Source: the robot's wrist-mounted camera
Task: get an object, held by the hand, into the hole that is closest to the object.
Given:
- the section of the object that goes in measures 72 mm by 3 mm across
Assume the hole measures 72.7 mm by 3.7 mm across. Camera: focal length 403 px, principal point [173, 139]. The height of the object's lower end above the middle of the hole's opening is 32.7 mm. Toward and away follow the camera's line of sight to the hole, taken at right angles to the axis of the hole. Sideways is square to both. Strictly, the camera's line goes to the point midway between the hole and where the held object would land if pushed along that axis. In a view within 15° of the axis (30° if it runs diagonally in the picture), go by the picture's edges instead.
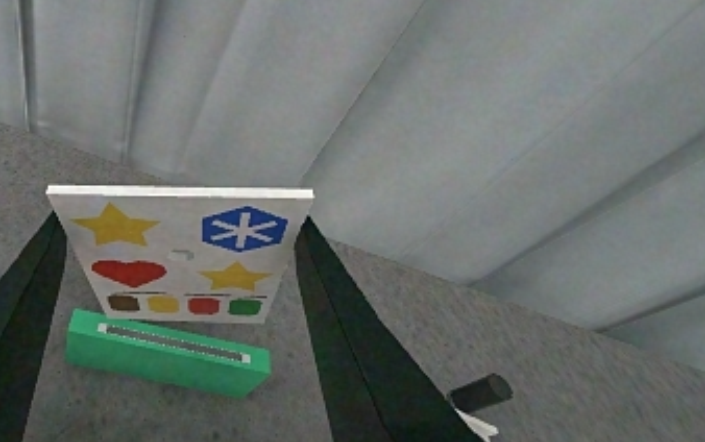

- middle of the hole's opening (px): [175, 343]
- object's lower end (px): [184, 317]
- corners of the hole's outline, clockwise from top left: [107, 325], [242, 353], [242, 361], [105, 332]
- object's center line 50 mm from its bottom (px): [182, 273]
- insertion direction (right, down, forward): [-0.21, 0.71, 0.67]
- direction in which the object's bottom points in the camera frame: [0.04, 0.66, 0.75]
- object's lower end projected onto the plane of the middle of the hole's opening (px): [170, 343]
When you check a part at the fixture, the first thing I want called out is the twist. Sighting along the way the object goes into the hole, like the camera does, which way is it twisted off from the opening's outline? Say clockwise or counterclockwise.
counterclockwise
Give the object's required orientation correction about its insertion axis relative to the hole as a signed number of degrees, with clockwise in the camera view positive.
4.7°
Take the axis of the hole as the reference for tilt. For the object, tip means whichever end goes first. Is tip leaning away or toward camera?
away
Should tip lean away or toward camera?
toward
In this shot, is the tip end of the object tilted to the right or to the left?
It's tilted to the right.
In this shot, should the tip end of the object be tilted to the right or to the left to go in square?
It should be tilted to the left.
